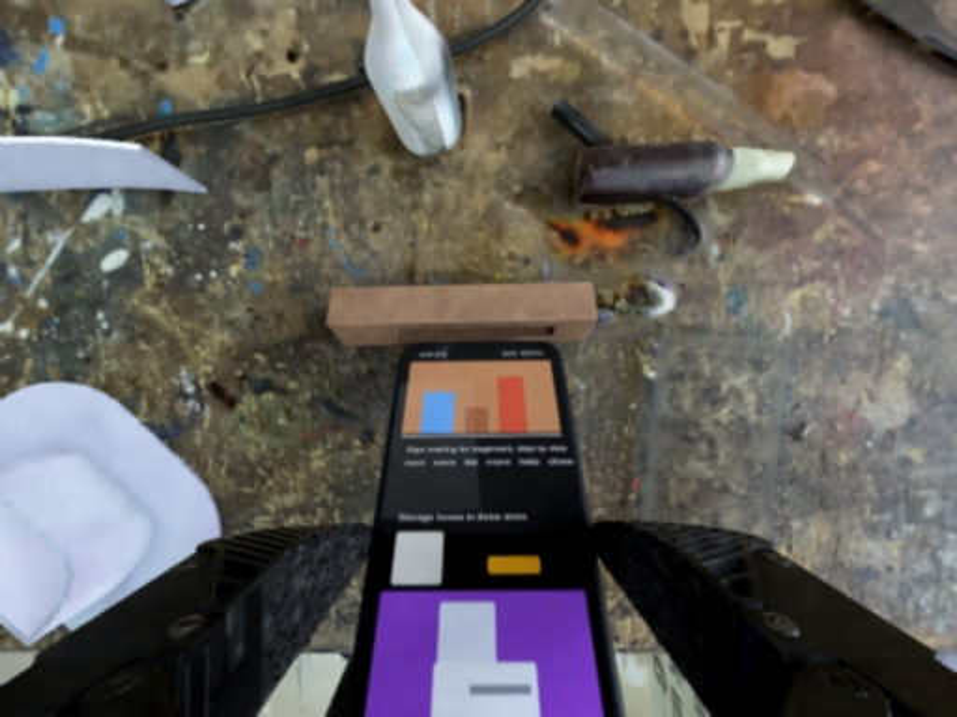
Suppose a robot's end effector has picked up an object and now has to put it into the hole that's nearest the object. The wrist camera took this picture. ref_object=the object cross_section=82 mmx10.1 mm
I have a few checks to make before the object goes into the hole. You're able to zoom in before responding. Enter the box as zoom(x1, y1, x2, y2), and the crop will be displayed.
zoom(160, 140, 720, 700)
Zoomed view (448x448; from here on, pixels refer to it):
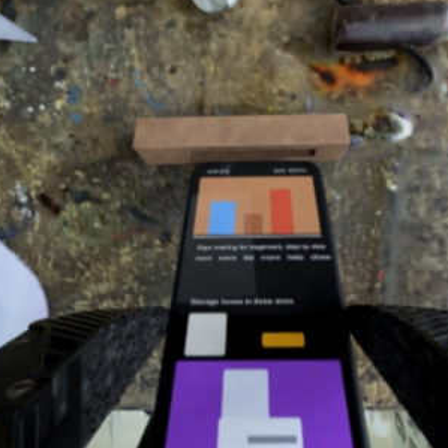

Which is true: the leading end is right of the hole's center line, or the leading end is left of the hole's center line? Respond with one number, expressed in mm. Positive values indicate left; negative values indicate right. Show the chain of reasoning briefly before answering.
Leading end at (256, 164), hole at (252, 154)
Gap along the axis ≈ 7.2 mm
Pushed straight in, it lands at (256, 154)
Its miss has a component of 3.9 px right
Scale that way ≈ 1.51 px/mm
Offset = 3.9 / 1.51 = 2.6 mm
Answer: -2.6

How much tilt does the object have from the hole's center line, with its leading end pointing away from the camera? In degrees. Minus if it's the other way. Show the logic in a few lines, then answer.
If it were straight, the object would be seen about 66° from end-on
It's seen about 53° from end-on
Its tail end leans 66 - 53 = 13° towards the camera, so its leading end points away from the camera
Answer: 13

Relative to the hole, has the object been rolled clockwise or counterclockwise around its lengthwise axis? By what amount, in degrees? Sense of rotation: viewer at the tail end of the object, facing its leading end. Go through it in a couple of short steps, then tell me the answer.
Across its leading end, its midline runs from (201, 164) to (310, 163)
Matched to the hole, that would run from (201, 165) to (310, 163)
So it's rolled about 0°
Answer: 0°
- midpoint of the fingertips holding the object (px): (257, 290)
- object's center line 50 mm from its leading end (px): (256, 236)
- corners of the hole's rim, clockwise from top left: (186, 151), (317, 148), (313, 156), (191, 159)
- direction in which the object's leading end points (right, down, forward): [0.00, -0.82, 0.57]
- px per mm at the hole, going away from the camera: 0.7
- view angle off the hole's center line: 64°
